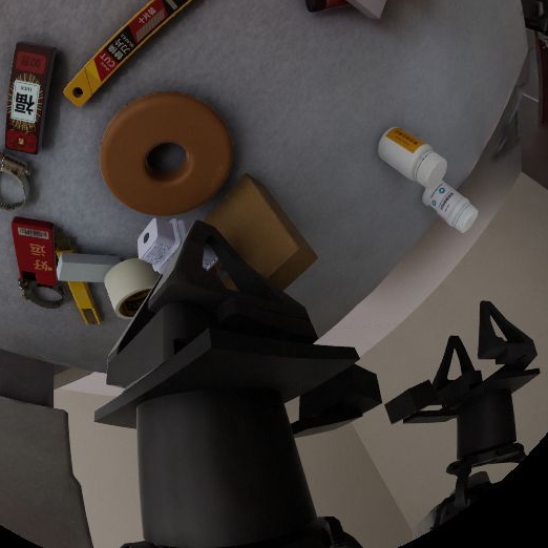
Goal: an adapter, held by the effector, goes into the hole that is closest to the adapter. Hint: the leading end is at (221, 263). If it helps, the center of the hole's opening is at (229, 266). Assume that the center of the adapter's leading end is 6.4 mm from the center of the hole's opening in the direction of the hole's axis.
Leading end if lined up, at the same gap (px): (222, 263)
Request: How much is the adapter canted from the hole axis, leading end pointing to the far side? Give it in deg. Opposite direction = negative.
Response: -1
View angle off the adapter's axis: 52°
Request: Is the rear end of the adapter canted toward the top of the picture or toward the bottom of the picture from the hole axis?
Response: Down
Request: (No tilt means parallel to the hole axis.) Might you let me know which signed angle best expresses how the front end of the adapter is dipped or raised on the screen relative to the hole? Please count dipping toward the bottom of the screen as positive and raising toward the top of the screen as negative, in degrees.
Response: -3°
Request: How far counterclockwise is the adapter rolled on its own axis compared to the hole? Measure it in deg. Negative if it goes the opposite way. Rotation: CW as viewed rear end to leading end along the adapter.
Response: -4
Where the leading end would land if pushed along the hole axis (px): (228, 266)
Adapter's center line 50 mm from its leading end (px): (153, 240)
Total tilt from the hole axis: 3°
